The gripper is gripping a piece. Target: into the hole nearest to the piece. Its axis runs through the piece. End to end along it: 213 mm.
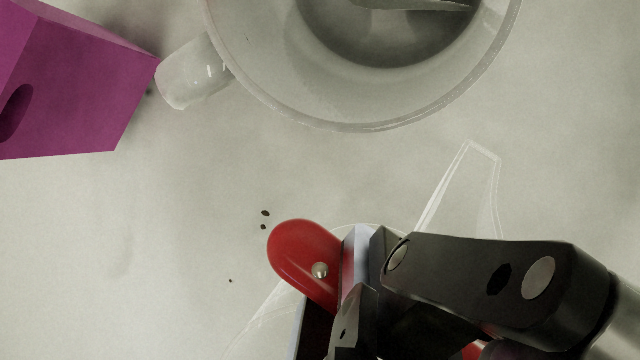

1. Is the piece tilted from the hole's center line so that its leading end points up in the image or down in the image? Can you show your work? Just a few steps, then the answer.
Leading end at [272, 230]
10 mm back along its center line: [301, 251]
If it were straight, that would be at [303, 248]
The difference has a component of 4.2 px down in the image
At about 3.65 px/mm, that's 4.2 / 3.65 = 1.2 mm
Its rear end leans asin(1.2 / 10) = 7° that way, so its leading end points up in the image
Answer: up
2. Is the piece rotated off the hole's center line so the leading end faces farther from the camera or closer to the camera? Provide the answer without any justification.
farther
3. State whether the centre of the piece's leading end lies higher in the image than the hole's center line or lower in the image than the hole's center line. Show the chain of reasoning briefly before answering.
Leading end at [272, 230], hole at [13, 113]
Gap along the axis ≈ 79.9 mm
Pushed straight in, it lands at [22, 89]
Its miss has a component of 25.7 px up in the image
Scale that way ≈ 3.6 px/mm
Offset = 25.7 / 3.6 = 7.1 mm
Answer: higher
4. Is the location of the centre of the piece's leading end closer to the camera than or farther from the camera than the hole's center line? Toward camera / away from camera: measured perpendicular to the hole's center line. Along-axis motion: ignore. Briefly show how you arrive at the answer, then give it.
Leading end at [272, 230], hole at [13, 113]
Gap along the axis ≈ 79.9 mm
Pushed straight in, it lands at [22, 89]
Its miss has a component of 5.1 px closer to the camera
Scale that way ≈ 1.77 px/mm
Offset = 5.1 / 1.77 = 2.9 mm
Answer: closer
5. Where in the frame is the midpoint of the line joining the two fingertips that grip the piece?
[354, 279]
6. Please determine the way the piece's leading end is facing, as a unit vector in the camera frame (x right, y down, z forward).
[-0.81, -0.58, 0.08]
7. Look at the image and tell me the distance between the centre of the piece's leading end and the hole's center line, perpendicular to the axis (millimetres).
7.7 mm
